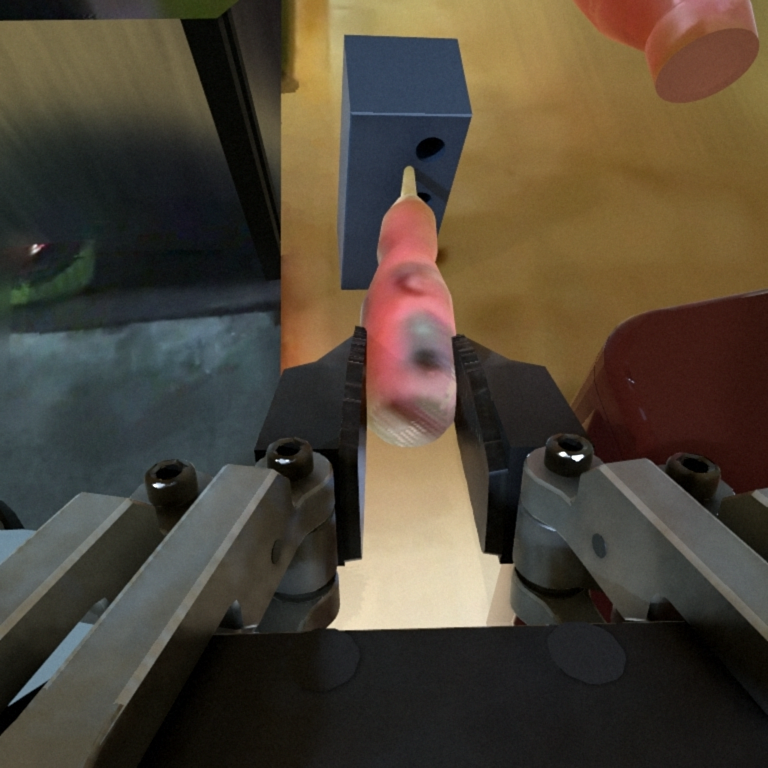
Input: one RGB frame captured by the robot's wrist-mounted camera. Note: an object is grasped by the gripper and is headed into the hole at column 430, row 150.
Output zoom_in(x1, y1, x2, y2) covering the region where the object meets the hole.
zoom_in(330, 100, 490, 260)
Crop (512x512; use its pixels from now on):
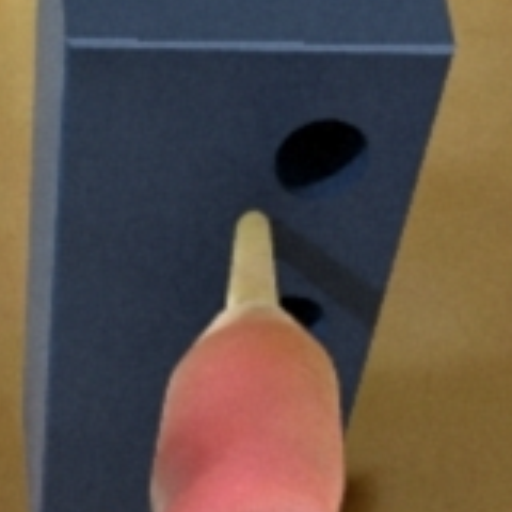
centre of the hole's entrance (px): (322, 160)
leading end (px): (252, 228)
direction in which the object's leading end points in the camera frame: [0.01, -0.79, 0.62]
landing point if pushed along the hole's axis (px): (250, 215)
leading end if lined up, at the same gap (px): (324, 174)
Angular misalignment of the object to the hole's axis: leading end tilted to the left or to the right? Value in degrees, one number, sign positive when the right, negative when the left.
3
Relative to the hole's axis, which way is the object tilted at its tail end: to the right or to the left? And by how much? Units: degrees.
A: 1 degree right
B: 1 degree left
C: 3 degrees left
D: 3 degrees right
C
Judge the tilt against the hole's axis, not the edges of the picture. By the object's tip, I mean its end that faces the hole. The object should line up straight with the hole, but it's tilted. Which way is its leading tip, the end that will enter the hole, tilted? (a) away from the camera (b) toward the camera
a
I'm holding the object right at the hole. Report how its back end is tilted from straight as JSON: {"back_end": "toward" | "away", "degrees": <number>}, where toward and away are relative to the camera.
{"back_end": "toward", "degrees": 15}
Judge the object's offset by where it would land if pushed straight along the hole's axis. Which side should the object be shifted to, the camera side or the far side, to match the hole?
The camera side, 5.1 mm.
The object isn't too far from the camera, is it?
Yes, it is.
